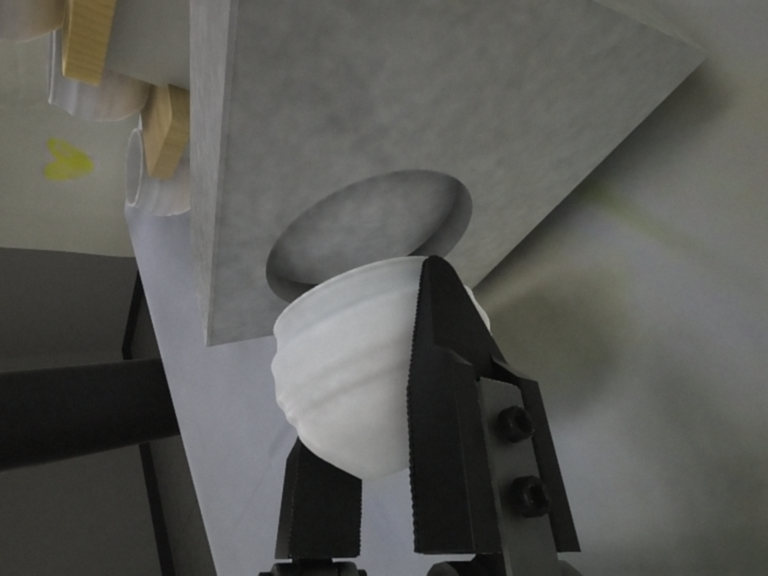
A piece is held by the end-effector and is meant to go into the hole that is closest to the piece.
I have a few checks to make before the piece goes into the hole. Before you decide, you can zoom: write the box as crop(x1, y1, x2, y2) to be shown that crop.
crop(220, 40, 660, 480)
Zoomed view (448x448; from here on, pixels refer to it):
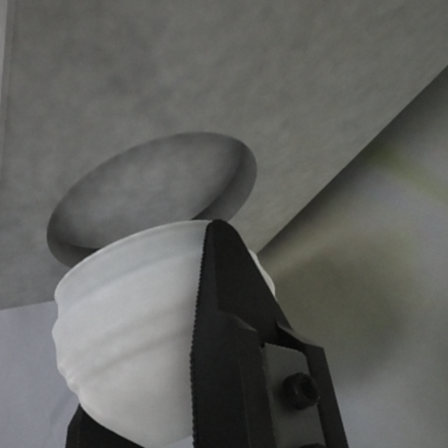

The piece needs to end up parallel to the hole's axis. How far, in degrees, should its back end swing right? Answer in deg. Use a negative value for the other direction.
1

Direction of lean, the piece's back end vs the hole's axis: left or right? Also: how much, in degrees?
Left, 1 degree

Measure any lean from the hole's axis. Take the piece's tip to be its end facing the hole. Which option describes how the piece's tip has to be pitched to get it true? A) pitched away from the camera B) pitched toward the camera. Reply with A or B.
A

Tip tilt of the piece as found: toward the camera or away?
As found, the tip is tilted 4° toward the camera.

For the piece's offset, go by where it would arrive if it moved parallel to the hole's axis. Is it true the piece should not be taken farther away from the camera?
Yes

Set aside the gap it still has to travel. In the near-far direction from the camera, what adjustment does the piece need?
Move it nearer the camera.

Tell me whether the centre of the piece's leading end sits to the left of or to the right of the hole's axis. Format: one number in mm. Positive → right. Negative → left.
-9.0

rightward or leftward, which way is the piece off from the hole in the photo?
leftward

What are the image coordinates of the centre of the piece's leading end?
(146, 269)

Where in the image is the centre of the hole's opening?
(157, 216)

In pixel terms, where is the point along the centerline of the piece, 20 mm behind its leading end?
(170, 332)

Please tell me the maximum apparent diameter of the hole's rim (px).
225 px

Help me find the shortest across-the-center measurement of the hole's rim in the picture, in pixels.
117 px

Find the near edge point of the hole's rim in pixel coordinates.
(133, 146)

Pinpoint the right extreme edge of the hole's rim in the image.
(256, 174)

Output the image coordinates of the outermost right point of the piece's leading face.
(230, 234)

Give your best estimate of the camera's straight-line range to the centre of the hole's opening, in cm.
11.5 cm

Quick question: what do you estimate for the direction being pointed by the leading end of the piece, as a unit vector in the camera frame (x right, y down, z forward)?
[-0.36, -0.86, 0.36]

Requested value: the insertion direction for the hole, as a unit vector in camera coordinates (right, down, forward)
[-0.37, -0.83, 0.42]

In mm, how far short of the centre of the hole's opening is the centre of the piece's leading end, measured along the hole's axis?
11.1 mm

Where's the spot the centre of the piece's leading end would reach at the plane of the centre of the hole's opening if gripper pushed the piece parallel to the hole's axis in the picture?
(133, 238)
